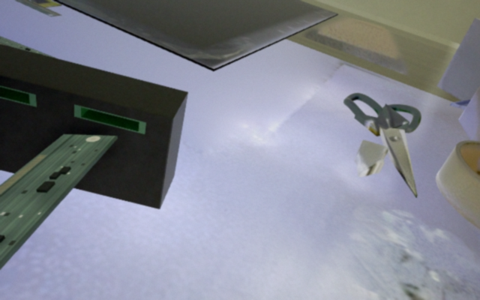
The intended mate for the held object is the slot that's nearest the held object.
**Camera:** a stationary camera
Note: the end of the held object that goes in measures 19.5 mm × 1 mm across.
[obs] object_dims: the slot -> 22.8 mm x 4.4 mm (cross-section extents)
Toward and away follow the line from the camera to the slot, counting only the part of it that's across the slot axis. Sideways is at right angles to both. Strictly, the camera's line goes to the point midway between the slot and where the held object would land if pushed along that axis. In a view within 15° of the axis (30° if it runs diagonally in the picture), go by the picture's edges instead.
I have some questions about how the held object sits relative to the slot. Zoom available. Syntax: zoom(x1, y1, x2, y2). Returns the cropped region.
zoom(0, 40, 220, 260)
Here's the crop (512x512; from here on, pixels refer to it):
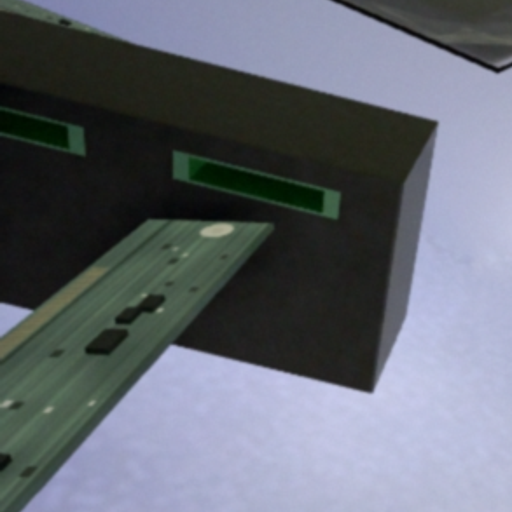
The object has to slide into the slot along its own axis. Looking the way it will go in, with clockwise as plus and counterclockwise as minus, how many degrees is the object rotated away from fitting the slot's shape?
-13°
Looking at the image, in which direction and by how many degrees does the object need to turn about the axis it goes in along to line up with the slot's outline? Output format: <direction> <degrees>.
clockwise 13
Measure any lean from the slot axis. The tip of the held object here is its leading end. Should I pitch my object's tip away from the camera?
No.
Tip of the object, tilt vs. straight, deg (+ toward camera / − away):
-7°
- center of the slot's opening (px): [256, 185]
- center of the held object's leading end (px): [211, 224]
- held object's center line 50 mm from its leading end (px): [8, 413]
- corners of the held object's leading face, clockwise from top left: [149, 219], [273, 223], [274, 229], [150, 225]
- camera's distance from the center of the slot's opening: 15.6 cm
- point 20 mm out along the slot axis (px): [202, 247]
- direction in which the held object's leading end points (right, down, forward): [0.06, -0.42, 0.90]
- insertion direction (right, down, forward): [0.11, -0.53, 0.84]
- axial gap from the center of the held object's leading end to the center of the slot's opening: 13 mm
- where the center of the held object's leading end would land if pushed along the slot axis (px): [246, 184]
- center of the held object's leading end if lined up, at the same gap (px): [222, 224]
